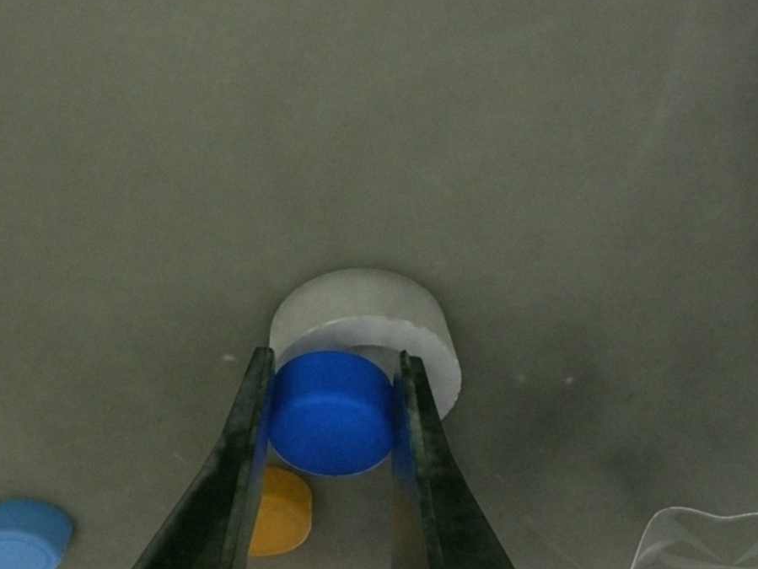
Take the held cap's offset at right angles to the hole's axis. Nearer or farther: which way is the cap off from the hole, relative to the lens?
Nearer

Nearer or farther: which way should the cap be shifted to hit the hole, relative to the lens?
Farther

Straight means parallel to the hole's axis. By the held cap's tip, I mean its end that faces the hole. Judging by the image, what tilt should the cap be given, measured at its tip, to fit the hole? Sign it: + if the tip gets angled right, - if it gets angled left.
-4°

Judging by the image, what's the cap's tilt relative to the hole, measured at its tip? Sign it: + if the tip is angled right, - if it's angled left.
4°

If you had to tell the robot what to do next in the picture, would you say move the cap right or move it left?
I'd say move it right.

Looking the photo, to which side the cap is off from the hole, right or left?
Left

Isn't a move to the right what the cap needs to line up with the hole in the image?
Yes
